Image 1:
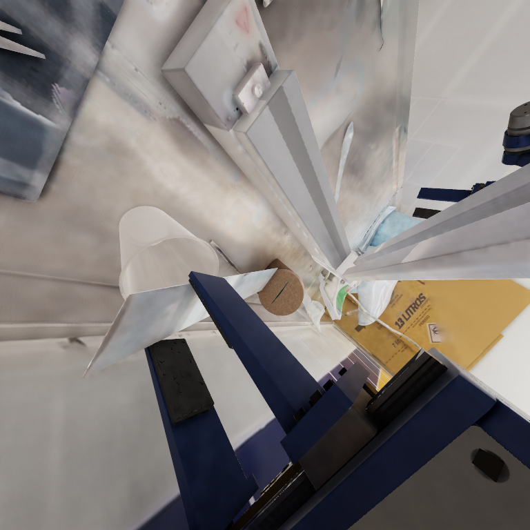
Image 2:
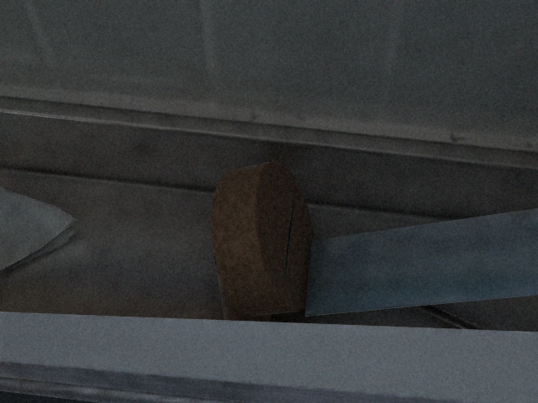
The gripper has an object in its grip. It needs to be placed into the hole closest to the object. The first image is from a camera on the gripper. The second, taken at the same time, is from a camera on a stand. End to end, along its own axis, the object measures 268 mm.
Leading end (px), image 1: [269, 279]
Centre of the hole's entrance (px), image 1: [280, 292]
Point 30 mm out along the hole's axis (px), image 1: [276, 296]
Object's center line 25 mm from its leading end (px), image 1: [265, 280]
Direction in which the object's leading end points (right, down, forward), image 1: [0.29, -0.02, 0.96]
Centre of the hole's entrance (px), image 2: [289, 234]
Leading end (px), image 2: [308, 276]
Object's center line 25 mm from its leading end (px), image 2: [351, 271]
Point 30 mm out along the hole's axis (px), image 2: [343, 226]
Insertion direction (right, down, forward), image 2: [-0.91, 0.17, 0.39]
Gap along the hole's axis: 0.4 mm
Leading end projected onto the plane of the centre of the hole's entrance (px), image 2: [307, 276]
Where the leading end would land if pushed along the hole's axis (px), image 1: [269, 279]
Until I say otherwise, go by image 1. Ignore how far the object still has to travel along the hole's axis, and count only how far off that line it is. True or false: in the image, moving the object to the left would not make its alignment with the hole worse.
False
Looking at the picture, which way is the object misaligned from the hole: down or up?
Up
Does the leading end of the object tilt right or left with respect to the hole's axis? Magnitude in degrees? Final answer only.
1.0° right
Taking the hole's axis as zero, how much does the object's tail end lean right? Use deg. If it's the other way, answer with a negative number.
-1.0
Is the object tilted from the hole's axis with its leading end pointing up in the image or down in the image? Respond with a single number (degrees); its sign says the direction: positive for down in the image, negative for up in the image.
0.8
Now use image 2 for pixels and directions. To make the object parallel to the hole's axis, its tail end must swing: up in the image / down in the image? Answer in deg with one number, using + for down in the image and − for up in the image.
-0.8
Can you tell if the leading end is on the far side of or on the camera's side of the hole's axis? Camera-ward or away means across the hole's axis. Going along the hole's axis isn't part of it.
Far side
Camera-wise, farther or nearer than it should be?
Farther
